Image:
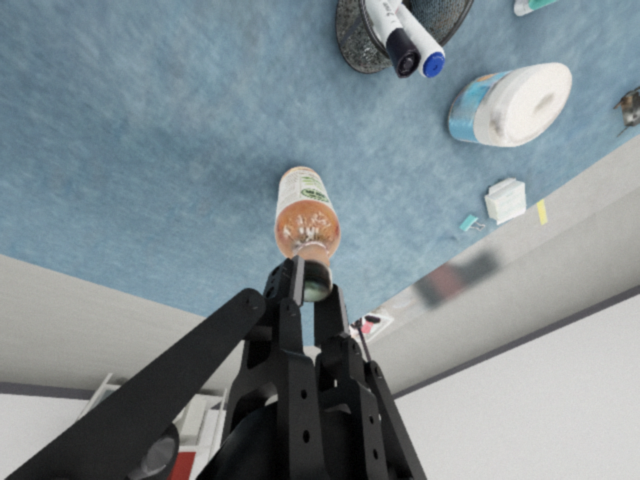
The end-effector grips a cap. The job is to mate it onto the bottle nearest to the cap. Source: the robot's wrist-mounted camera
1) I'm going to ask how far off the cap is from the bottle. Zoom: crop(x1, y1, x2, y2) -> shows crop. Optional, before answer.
crop(260, 240, 360, 340)
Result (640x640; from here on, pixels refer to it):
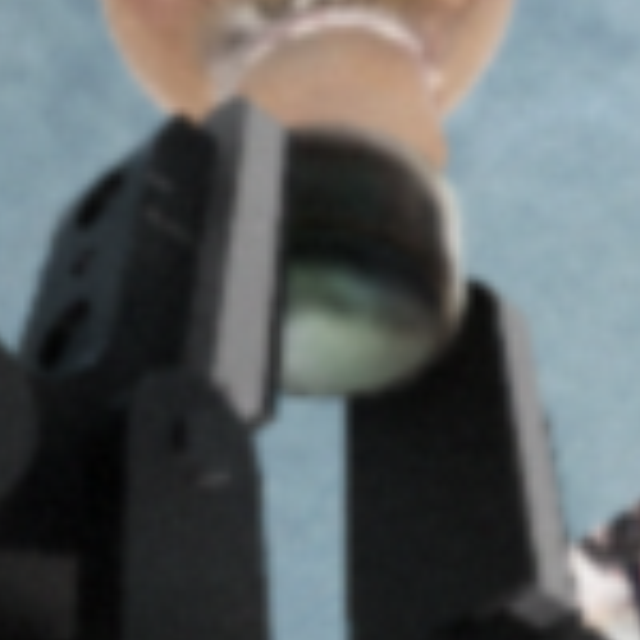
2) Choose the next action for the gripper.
Tilt the cap's back end 9° right, pivoting on its leading end. Move the cap 3 mm right and 3 mm away from the camera. Then guide it straight on.
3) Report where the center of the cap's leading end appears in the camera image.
x=326, y=217
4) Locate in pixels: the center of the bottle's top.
x=341, y=166
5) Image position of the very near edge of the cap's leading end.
x=310, y=118
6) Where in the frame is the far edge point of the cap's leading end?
x=339, y=304
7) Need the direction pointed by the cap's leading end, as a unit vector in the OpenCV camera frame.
[0.01, -0.59, 0.80]
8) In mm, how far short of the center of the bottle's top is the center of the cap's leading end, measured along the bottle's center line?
12 mm
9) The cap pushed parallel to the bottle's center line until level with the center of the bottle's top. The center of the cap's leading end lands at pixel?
x=317, y=149
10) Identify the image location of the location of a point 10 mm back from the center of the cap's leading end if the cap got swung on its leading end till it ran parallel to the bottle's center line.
x=335, y=284
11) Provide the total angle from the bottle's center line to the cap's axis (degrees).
9
